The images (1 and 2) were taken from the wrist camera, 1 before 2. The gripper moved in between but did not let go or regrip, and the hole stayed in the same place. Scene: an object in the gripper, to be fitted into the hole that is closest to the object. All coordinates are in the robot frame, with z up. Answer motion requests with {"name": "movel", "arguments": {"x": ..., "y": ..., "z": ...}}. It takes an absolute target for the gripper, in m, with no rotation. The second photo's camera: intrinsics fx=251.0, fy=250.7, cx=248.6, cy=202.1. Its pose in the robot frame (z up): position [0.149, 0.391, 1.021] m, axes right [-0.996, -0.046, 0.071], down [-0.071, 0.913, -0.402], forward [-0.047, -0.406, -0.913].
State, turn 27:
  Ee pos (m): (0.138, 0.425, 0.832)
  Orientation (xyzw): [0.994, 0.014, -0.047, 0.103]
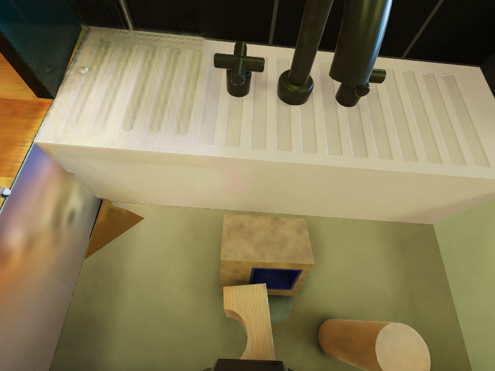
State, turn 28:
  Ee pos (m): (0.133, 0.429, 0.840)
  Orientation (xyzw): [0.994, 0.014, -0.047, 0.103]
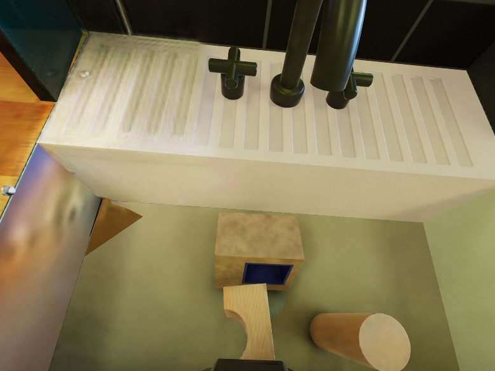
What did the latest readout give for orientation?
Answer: [0.994, 0.014, -0.047, 0.103]
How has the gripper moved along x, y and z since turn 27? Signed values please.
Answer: (-0.005, 0.004, 0.008)
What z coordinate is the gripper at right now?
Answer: 0.840
